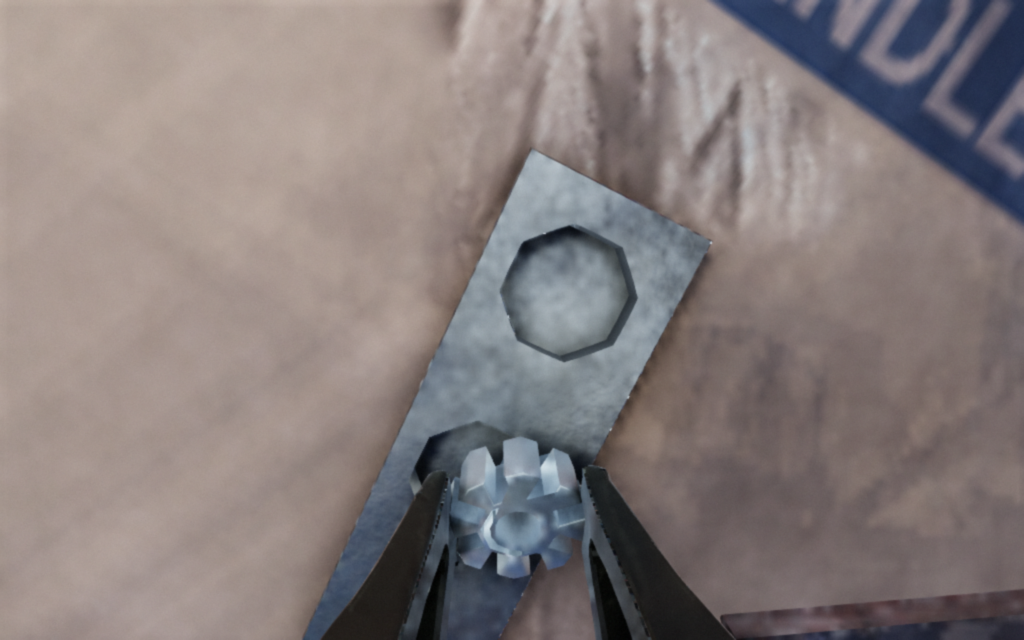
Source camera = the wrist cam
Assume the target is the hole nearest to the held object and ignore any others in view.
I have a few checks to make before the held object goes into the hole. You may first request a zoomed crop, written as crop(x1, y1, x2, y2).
crop(330, 320, 650, 640)
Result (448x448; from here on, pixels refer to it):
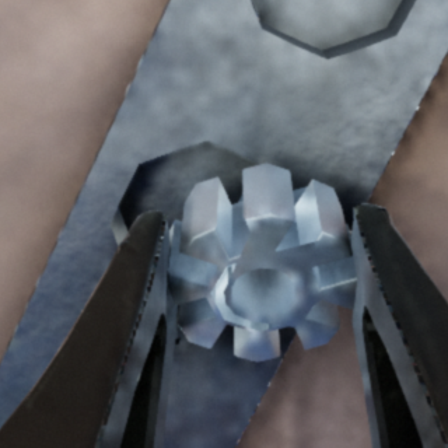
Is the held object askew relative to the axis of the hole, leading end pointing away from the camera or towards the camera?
towards
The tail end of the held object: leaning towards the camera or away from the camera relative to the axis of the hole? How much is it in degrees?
away, 15°
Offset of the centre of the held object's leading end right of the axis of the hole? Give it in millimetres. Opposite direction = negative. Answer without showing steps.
10.5
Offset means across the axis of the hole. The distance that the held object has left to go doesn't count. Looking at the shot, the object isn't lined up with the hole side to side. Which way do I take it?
Left
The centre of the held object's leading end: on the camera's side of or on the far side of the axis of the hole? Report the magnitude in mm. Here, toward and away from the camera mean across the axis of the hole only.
camera's side, 1.5 mm
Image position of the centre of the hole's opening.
(202, 228)
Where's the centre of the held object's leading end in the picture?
(260, 236)
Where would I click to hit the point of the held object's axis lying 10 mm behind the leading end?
(262, 283)
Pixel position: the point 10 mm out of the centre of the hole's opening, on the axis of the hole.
(199, 260)
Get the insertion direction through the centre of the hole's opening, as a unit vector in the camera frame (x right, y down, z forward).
[-0.03, -0.15, 0.99]
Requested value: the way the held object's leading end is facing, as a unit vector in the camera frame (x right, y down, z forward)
[-0.03, -0.39, 0.92]
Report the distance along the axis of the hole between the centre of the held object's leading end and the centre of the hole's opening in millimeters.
5.0 mm
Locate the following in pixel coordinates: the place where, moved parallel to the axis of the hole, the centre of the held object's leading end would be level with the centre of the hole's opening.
(259, 221)
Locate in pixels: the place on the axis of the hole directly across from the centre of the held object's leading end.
(201, 243)
